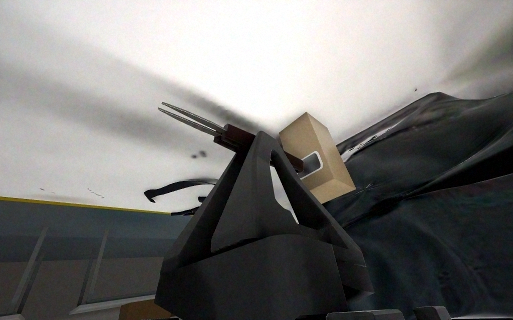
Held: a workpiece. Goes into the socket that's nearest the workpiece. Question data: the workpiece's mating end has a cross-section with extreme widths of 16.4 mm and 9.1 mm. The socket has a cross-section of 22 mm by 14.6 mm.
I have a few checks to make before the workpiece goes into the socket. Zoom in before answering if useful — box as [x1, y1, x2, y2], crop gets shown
[260, 130, 360, 230]
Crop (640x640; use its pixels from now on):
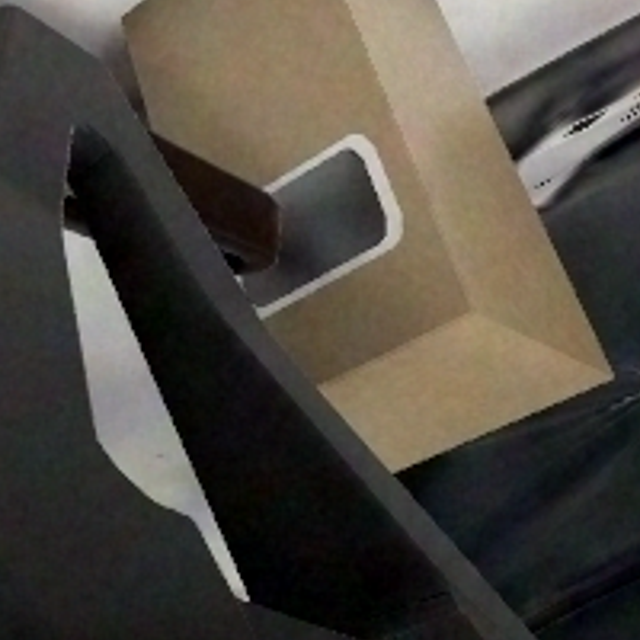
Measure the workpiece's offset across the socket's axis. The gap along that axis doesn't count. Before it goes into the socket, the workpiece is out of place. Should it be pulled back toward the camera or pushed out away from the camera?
Pushed out
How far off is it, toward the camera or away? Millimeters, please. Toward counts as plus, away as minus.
+3.4 mm
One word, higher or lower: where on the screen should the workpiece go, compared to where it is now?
higher
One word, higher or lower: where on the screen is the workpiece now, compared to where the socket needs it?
lower
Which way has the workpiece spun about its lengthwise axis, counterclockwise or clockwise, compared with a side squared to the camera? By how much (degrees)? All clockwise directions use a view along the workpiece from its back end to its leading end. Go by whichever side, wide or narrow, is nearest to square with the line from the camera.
Counterclockwise, 25.1°
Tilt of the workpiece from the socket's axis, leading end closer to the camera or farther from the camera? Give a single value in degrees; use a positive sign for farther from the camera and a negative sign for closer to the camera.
-0.9
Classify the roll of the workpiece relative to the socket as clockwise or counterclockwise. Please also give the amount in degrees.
Clockwise, 23.5°
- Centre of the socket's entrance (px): (303, 228)
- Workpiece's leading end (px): (251, 247)
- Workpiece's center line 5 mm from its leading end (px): (226, 236)
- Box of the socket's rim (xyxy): [223, 140, 394, 314]
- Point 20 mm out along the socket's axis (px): (210, 185)
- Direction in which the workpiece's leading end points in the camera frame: [0.73, 0.30, 0.62]
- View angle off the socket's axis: 37.0°
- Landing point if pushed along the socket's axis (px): (307, 272)
